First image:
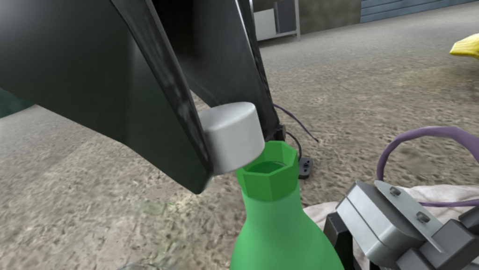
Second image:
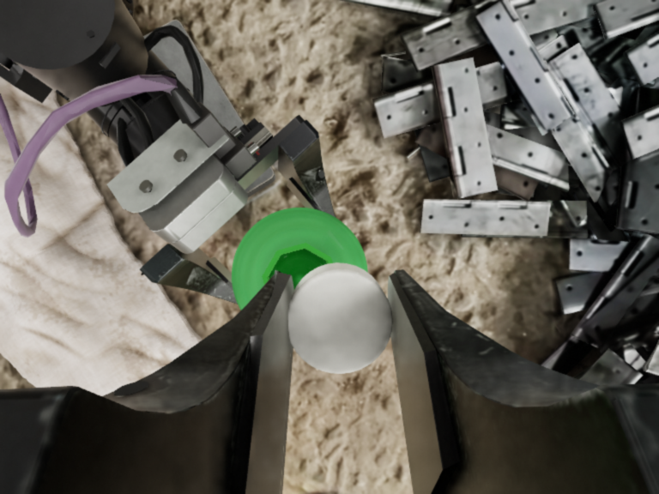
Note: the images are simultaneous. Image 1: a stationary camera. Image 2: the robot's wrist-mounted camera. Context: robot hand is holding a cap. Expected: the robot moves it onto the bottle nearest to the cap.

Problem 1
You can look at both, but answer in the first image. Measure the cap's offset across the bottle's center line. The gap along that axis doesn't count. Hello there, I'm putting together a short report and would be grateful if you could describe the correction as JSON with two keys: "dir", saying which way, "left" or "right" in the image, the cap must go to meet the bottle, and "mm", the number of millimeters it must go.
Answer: {"dir": "right", "mm": 14.4}
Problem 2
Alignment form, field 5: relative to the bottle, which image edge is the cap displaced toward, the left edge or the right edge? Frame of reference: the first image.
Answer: Left edge
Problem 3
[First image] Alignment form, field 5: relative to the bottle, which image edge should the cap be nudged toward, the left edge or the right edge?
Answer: Right edge
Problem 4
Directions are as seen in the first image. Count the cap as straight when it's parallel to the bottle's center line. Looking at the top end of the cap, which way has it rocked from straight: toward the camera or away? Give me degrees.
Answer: Away from the camera, 8°
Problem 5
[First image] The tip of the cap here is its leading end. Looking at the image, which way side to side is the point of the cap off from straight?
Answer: Right
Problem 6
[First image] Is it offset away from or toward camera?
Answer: Toward
